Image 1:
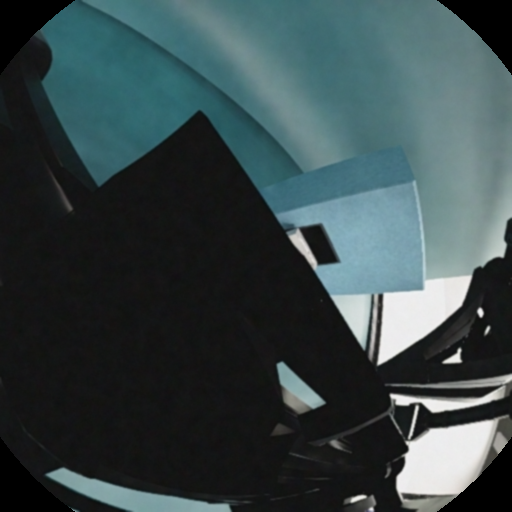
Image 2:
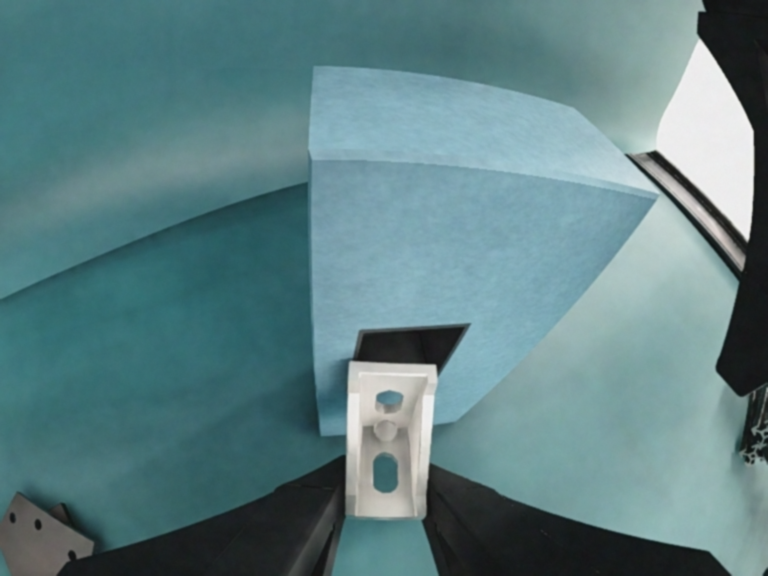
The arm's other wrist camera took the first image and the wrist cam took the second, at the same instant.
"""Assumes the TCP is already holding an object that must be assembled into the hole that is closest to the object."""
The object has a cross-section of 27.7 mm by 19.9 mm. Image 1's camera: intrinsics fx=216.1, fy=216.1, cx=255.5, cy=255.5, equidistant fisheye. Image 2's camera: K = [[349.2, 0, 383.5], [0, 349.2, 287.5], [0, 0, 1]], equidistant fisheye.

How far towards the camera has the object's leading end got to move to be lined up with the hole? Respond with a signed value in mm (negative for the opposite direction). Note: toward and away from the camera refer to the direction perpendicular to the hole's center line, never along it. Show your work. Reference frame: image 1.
Image 1: leading end at (280, 255), hole at (298, 249)
Image 2: leading end at (387, 396), hole at (402, 362)
Let g be the gap along the axis, d the offset away from image 1's camera, and s the offset to the right in image 1
s ≈ -6.5 mm
In image 1 it looks 5.4 mm out along the axis: 0.77 g + 0.64 d + 0.03 s = 5.4
In image 2 it looks -5.0 mm across the axis (right is positive): 0.52 d + 0.86 s = -5.0
Solving: g = 6.3 mm, d = 1.1 mm
Final answer: 1.1
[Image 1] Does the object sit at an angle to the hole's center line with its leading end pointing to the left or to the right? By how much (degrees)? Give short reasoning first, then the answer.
Leading end at (280, 255)
10 mm back along its center line: (274, 269)
If it were straight, that would be at (272, 272)
The difference has a component of 0.6 px to the right
At about 2.41 px/mm, that's 0.6 / 2.41 = 0.2 mm
Its back end leans asin(0.2 / 10) = 1° that way, so its leading end points to the left
Final answer: Left, 1°
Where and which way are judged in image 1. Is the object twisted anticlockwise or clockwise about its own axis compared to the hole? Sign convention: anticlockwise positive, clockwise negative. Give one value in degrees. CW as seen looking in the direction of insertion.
4
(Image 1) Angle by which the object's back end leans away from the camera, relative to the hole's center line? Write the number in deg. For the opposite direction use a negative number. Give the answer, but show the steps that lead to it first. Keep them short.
Leading end at (280, 255)
10 mm back along its center line: (274, 269)
If it were straight, that would be at (272, 272)
The difference has a component of 3.3 px nearer to the camera
At about 1.29 px/mm, that's 3.3 / 1.29 = 2.6 mm
Its back end leans asin(2.6 / 10) = 15° that way, so its leading end points further from the camera
Final answer: -15
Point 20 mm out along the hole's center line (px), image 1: (284, 284)
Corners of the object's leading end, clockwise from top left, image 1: (244, 247), (297, 226), (318, 263), (266, 278)
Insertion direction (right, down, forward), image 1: [0.39, -0.73, 0.56]
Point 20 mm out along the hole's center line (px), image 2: (417, 443)
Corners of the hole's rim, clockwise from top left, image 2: (360, 333), (468, 326), (431, 382), (350, 389)
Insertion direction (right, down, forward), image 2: [-0.15, -0.79, 0.59]
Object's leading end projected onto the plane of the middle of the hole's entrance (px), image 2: (384, 373)
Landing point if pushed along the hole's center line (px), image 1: (285, 245)
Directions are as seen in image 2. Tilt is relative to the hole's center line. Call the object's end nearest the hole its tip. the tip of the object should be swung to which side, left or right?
left
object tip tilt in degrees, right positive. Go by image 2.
7
